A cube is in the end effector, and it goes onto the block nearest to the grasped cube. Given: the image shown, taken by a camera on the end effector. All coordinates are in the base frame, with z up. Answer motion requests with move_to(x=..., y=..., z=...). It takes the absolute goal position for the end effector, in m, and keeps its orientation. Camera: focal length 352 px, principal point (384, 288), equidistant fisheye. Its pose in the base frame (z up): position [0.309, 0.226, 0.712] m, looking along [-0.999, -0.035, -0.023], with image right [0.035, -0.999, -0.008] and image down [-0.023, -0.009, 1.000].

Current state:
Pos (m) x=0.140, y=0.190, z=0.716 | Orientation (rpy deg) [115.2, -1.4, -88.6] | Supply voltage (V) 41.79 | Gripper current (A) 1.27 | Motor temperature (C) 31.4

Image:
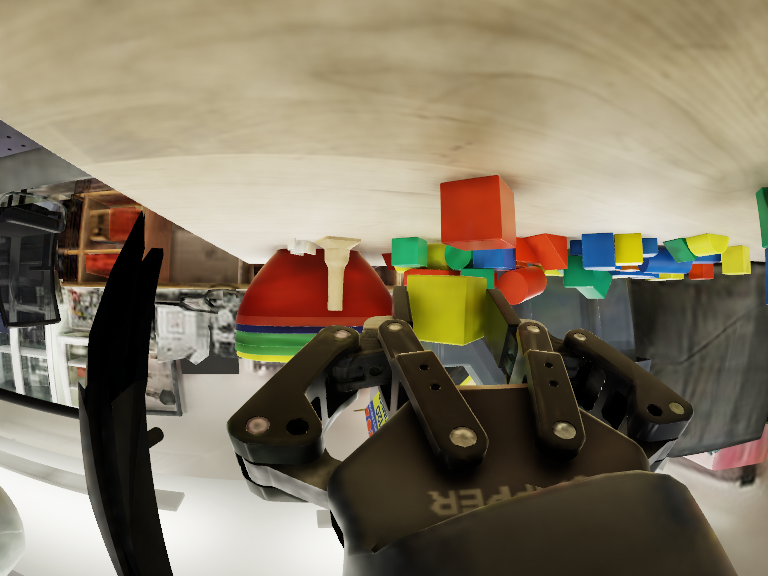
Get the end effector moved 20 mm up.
move_to(x=0.140, y=0.190, z=0.736)
